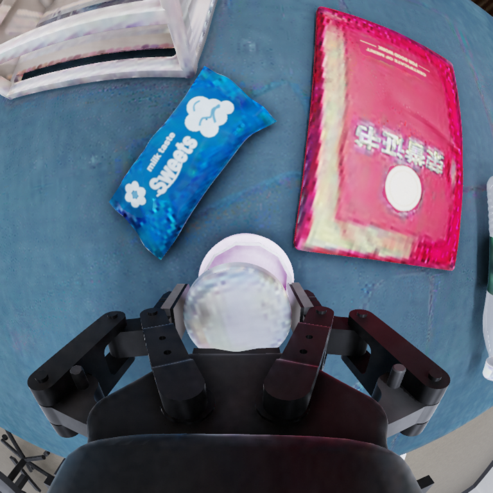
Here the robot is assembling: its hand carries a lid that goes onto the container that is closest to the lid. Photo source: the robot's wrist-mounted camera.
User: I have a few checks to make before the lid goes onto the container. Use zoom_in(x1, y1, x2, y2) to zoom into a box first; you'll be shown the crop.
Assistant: zoom_in(130, 190, 360, 420)
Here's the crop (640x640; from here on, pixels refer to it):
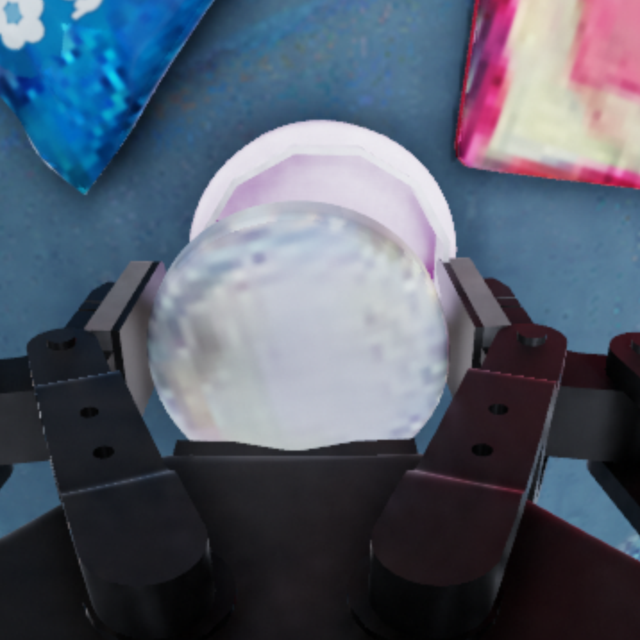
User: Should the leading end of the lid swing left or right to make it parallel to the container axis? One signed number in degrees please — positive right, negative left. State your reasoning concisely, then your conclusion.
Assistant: Leading end at (298, 340)
10 mm back along its center line: (298, 364)
If it were straight, that would be at (299, 358)
The difference has a component of 1.3 px left
At about 5.22 px/mm, that's 1.3 / 5.22 = 0.2 mm
Its tail end leans asin(0.2 / 10) = 1° that way, so its leading end points right
=> -1
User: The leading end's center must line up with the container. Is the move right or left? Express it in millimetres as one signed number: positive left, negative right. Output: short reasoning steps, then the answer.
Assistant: Leading end at (298, 340), container at (323, 273)
Gap along the axis ≈ 5.5 mm
Pushed straight on, it lands at (298, 331)
Its miss has a component of 30.2 px left
Scale that way ≈ 4.76 px/mm
Offset = 30.2 / 4.76 = 6.3 mm
=> -6.3
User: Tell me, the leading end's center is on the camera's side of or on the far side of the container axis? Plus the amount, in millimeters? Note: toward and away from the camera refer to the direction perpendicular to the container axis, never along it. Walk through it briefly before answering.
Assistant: Leading end at (298, 340), container at (323, 273)
Gap along the axis ≈ 5.5 mm
Pushed straight on, it lands at (298, 331)
Its miss has a component of 55.7 px away from the camera
Scale that way ≈ 4.5 px/mm
Offset = 55.7 / 4.5 = 12.4 mm
=> far side, 12.4 mm
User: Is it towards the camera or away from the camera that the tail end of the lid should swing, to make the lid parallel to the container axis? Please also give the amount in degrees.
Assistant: towards, 7°
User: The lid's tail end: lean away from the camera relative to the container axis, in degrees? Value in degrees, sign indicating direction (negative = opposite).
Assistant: 7
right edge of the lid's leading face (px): (445, 328)
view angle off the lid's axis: 28°
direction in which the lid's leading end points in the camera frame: [-0.03, -0.22, 0.97]
